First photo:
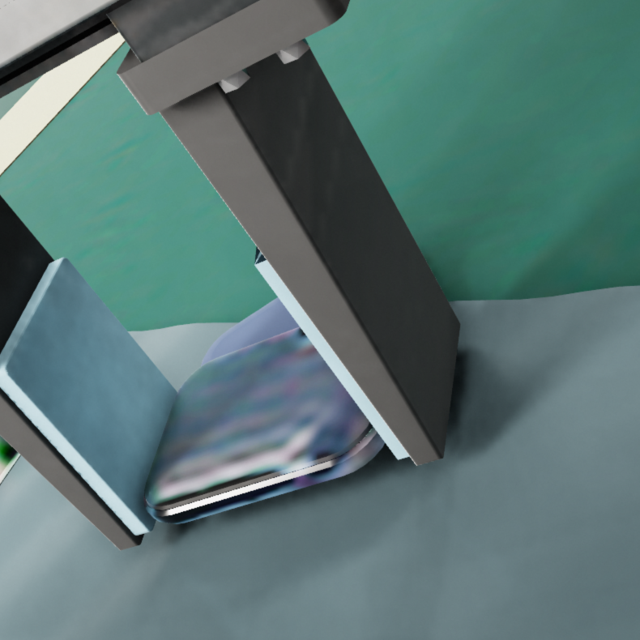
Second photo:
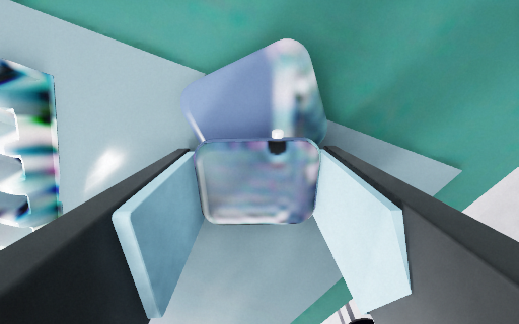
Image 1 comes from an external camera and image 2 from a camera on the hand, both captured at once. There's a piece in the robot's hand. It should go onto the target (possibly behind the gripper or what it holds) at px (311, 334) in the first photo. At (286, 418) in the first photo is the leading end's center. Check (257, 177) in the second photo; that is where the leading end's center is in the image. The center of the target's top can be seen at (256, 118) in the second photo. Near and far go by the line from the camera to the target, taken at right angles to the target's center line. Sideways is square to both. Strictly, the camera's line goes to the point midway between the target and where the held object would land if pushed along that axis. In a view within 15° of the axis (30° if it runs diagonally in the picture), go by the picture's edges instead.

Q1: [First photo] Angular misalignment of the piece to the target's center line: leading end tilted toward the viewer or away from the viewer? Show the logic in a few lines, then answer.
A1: Leading end at (286, 418)
10 mm back along its center line: (252, 376)
If it were straight, that would be at (251, 378)
The difference has a component of 1.0 px away from the viewer
At about 3.32 px/mm, that's 1.0 / 3.32 = 0.3 mm
Its back end leans asin(0.3 / 10) = 2° that way, so its leading end points toward the viewer
Answer: Toward
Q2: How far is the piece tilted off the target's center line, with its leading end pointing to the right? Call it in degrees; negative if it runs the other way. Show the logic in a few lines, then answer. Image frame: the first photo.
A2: Leading end at (286, 418)
10 mm back along its center line: (252, 376)
If it were straight, that would be at (251, 378)
The difference has a component of 0.9 px to the right
At about 6.33 px/mm, that's 0.9 / 6.33 = 0.1 mm
Its back end leans asin(0.1 / 10) = 1° that way, so its leading end points to the left
Answer: -1
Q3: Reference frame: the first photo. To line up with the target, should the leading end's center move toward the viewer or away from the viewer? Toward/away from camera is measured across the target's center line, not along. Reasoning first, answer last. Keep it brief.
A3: Leading end at (286, 418), target at (311, 334)
Gap along the axis ≈ 2.1 mm
Pushed straight on, it lands at (293, 426)
Its miss has a component of 59.9 px toward the viewer
Scale that way ≈ 3.24 px/mm
Offset = 59.9 / 3.24 = 18.5 mm
Answer: Away
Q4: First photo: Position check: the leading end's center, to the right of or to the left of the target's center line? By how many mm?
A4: Left, 12.3 mm
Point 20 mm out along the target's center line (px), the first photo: (248, 254)
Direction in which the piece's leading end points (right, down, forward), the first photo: [0.56, 0.70, 0.45]
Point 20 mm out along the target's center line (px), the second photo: (256, 132)
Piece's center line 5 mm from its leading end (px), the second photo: (257, 183)
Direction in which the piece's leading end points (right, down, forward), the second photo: [-0.01, -0.36, 0.93]
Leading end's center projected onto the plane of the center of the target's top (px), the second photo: (257, 174)
